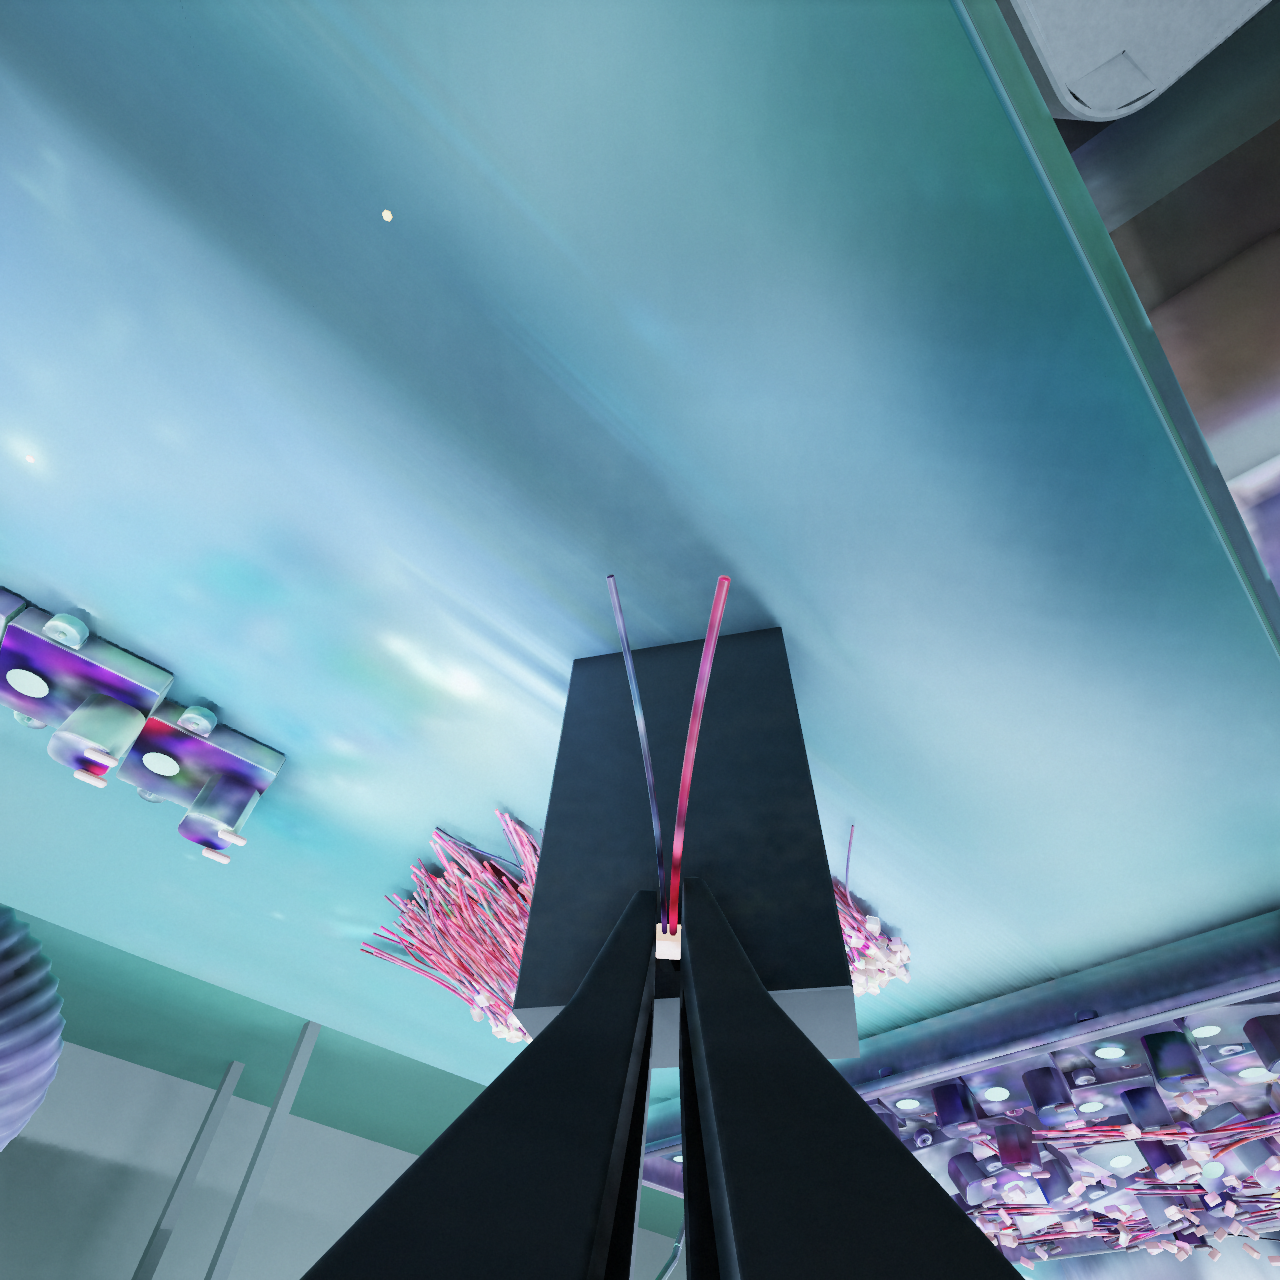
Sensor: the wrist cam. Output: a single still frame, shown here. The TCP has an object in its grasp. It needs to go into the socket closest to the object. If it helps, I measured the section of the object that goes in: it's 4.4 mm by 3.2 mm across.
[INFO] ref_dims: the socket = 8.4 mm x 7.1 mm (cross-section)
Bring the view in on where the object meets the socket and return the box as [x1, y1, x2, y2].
[570, 840, 760, 1030]
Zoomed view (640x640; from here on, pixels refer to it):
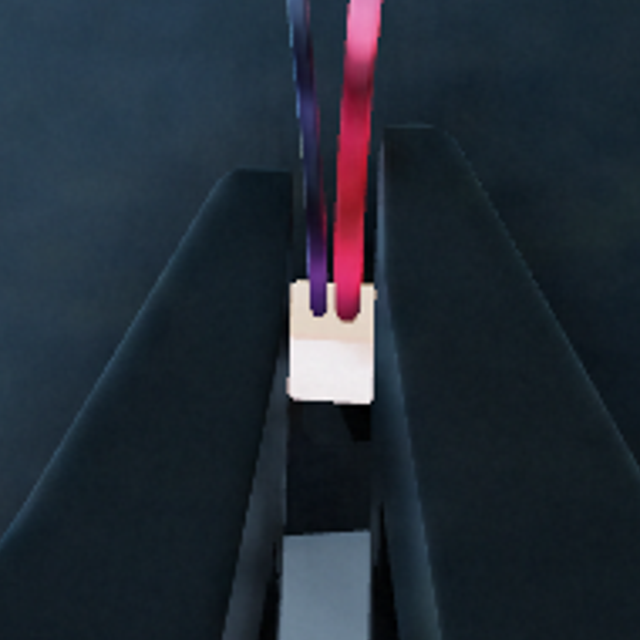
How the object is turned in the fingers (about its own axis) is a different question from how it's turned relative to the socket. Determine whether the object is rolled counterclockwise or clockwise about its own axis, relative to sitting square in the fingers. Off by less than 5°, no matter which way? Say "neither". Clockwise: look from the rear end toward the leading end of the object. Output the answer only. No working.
neither
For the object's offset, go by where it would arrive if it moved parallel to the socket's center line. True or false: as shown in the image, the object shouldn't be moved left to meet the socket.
True
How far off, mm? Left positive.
2.5 mm
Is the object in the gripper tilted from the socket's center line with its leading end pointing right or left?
Left
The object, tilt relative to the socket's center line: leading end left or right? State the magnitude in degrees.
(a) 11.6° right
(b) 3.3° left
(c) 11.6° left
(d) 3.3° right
c
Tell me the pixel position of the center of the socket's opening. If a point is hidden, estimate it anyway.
(386, 368)
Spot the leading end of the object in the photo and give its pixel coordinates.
(333, 373)
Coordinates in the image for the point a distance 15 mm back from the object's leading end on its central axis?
(335, 201)
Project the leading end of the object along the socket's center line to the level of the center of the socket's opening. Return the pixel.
(337, 384)
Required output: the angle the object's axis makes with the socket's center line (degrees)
12.2
